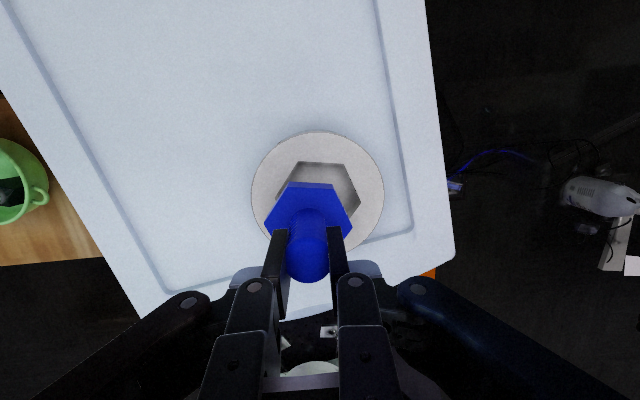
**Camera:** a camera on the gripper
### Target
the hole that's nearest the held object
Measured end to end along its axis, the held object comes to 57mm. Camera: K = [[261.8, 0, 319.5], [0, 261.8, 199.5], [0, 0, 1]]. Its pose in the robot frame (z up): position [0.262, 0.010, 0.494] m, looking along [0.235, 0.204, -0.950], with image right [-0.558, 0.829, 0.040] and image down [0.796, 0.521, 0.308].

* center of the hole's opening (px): (318, 200)
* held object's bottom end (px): (308, 217)
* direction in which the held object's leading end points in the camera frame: [-0.04, -0.30, 0.95]
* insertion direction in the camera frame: [-0.04, -0.31, 0.95]
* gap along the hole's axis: 11.3 mm
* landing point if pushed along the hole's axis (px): (308, 211)
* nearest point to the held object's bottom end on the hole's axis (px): (318, 206)
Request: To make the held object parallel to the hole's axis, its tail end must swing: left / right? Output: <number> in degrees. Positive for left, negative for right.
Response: 0
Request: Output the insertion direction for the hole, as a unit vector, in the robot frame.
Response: [0.00, 0.00, -1.00]
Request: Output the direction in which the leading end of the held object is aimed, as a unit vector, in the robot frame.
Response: [0.01, 0.00, -1.00]
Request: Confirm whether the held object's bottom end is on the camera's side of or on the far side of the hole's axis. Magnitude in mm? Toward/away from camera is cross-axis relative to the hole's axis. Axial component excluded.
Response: far side, 7.1 mm
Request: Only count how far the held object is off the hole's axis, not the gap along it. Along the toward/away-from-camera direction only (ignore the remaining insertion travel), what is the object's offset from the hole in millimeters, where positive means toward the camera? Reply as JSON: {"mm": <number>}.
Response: {"mm": -7.1}
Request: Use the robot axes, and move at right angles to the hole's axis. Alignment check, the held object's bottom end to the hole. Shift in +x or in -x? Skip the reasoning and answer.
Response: -x
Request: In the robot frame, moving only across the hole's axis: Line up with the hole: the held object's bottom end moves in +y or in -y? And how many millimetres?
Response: +y, 1.2 mm
